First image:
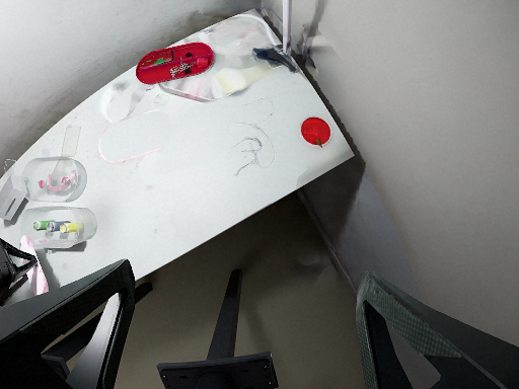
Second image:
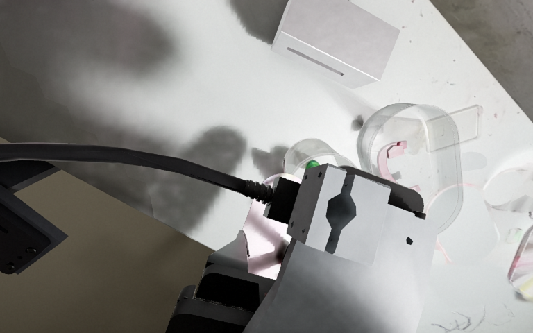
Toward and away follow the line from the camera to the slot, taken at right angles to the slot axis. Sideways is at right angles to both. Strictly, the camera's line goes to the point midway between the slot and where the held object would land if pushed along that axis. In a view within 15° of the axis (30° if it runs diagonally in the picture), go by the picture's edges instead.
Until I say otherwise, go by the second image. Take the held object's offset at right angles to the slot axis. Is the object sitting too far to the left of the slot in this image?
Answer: No
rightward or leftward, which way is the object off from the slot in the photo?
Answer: rightward
